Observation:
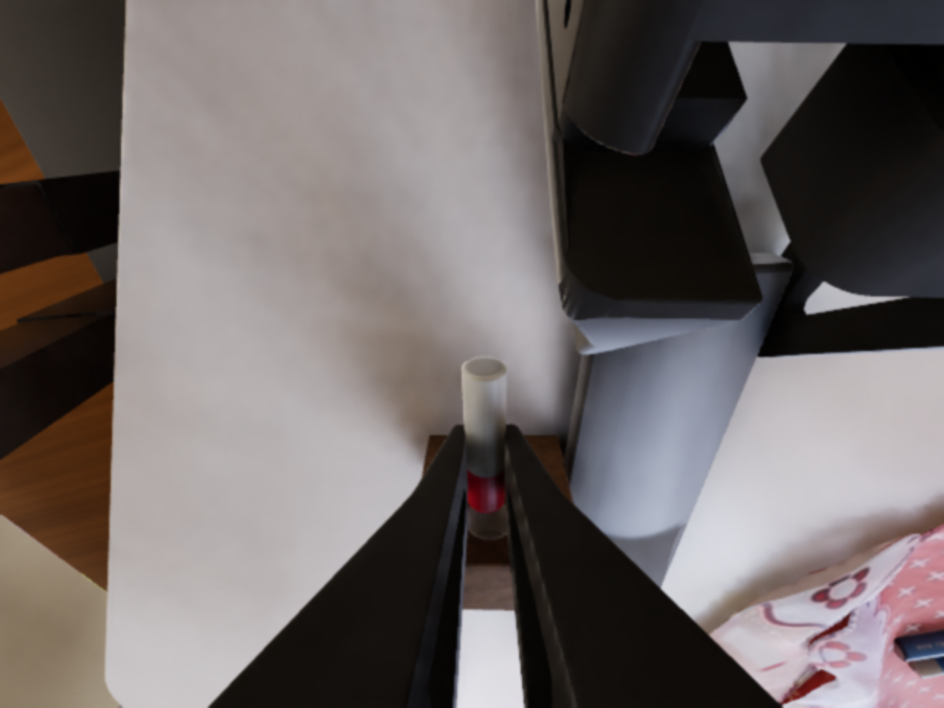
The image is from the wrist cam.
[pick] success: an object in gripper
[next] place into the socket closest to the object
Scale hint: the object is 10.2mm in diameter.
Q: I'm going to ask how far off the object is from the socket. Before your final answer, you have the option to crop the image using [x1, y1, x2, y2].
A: [410, 390, 610, 590]
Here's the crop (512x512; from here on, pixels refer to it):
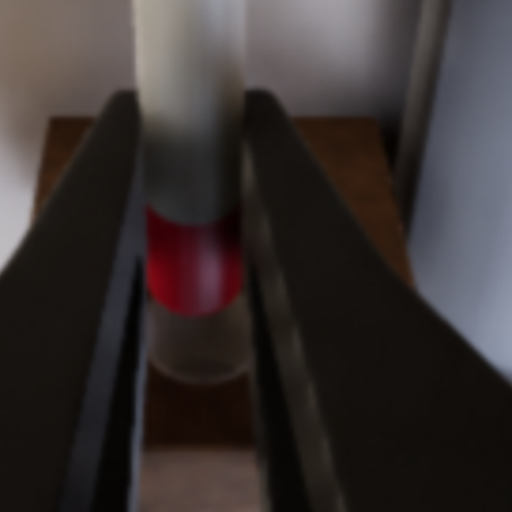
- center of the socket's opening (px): (202, 328)
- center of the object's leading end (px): (195, 287)
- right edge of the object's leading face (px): (241, 287)
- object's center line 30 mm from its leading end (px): (191, 68)
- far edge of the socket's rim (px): (201, 282)
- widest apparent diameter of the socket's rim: 115 px
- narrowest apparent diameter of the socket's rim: 96 px
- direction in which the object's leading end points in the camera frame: [0.03, 0.87, 0.49]
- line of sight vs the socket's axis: 39°
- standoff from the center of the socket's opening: 4.7 mm
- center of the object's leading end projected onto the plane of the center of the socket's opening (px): (195, 317)
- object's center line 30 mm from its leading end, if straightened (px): (192, 66)

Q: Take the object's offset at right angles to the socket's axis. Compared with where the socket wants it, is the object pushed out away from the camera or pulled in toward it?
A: Pushed out

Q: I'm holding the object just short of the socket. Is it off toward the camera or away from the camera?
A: It's off away from the camera.

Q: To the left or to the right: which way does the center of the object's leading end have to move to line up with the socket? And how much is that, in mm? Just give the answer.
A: right, 0.7 mm

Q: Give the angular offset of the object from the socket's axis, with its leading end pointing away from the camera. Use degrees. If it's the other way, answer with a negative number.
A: 0

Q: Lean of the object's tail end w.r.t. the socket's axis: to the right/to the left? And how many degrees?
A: 0°
